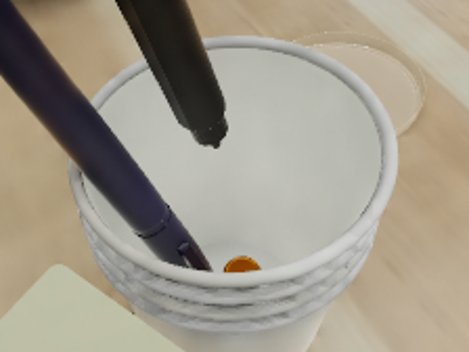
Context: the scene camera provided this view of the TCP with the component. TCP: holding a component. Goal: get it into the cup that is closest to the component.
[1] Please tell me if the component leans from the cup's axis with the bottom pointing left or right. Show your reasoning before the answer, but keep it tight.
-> Bottom at (217, 146)
30 mm back along its center line: (181, 66)
If it were straight, that would be at (214, 43)
The difference has a component of 32.9 px left
At about 5.07 px/mm, that's 32.9 / 5.07 = 6.5 mm
Its top leans asin(6.5 / 30) = 13° that way, so its bottom points right
Answer: right
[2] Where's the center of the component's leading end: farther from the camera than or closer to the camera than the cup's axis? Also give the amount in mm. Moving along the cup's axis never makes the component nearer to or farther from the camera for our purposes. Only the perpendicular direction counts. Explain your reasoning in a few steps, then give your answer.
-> Bottom at (217, 146), cup at (227, 141)
Gap along the axis ≈ 1.5 mm
Pushed straight in, it lands at (217, 150)
Its miss has a component of 8.7 px closer to the camera
Scale that way ≈ 3.07 px/mm
Offset = 8.7 / 3.07 = 2.8 mm
Answer: 2.8 mm closer
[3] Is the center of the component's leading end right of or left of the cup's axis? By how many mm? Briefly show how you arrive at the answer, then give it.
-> Bottom at (217, 146), cup at (227, 141)
Gap along the axis ≈ 1.5 mm
Pushed straight in, it lands at (217, 150)
Its miss has a component of 10.0 px left
Scale that way ≈ 4.18 px/mm
Offset = 10.0 / 4.18 = 2.4 mm
Answer: 2.4 mm left
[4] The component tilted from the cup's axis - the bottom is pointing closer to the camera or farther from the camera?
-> farther
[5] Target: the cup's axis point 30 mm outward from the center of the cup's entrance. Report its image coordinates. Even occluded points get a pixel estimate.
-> (226, 39)
